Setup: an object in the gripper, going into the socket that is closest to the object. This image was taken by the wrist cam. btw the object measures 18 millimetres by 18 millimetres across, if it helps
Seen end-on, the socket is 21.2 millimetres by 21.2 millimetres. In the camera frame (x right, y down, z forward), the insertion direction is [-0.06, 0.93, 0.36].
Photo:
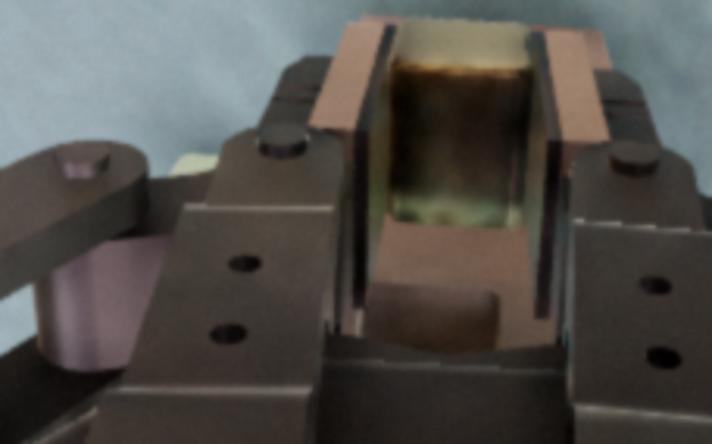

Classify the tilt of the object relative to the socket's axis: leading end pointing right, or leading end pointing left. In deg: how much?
Right, 0.8 deg
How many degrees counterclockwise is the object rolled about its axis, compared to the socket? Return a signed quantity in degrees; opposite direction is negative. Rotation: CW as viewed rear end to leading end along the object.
-0.9
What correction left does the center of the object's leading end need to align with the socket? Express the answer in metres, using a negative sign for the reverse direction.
0.003
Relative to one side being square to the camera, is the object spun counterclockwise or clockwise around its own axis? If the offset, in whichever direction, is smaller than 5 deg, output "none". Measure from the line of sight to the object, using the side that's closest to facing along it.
none
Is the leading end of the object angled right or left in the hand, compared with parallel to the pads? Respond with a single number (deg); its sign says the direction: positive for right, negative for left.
-0.5
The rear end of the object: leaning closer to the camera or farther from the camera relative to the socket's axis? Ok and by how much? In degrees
Closer, 1.0 deg
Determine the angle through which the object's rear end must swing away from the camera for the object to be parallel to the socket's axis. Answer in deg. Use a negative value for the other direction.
1.0
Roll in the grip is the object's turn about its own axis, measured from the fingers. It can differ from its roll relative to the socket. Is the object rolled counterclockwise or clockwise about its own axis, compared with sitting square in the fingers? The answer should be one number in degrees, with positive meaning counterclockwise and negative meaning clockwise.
-0.7
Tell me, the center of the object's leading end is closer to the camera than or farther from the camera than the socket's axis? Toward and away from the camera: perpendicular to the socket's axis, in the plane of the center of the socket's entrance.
Closer
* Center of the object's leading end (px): [456, 196]
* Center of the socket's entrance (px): [428, 324]
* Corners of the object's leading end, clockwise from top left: [396, 163], [520, 170], [522, 233], [385, 224]
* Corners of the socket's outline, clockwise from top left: [363, 281], [499, 290], [501, 372], [349, 361]
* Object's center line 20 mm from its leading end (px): [463, 62]
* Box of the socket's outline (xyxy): [349, 281, 501, 372]
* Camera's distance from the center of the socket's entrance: 17.8 cm
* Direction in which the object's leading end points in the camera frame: [-0.04, 0.92, 0.38]
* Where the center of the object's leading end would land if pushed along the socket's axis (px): [446, 335]
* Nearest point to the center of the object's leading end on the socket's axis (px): [437, 186]
